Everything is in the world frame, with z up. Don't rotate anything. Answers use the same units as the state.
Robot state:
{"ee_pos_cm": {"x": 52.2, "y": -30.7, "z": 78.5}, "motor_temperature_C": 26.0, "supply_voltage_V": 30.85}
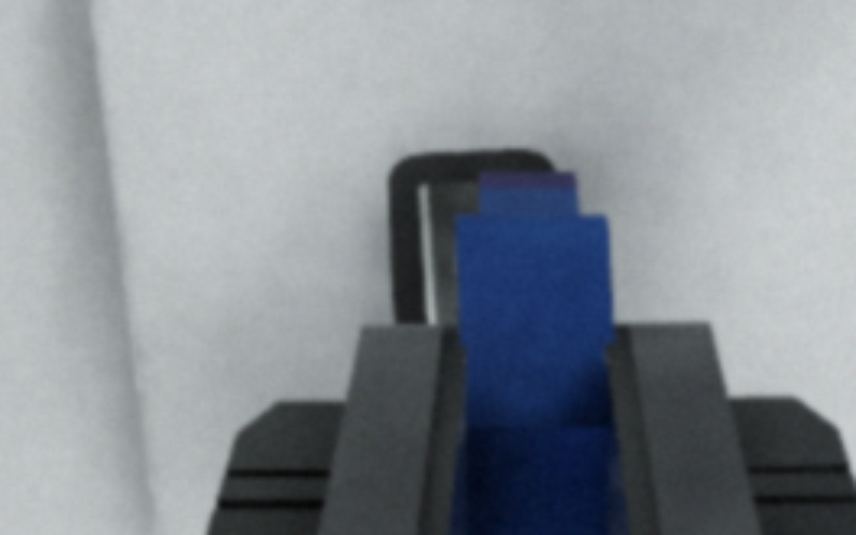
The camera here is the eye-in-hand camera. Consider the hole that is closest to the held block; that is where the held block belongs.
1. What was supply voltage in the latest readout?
30.85 V
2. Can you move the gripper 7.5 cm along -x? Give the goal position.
{"x": 44.7, "y": -30.7, "z": 78.5}
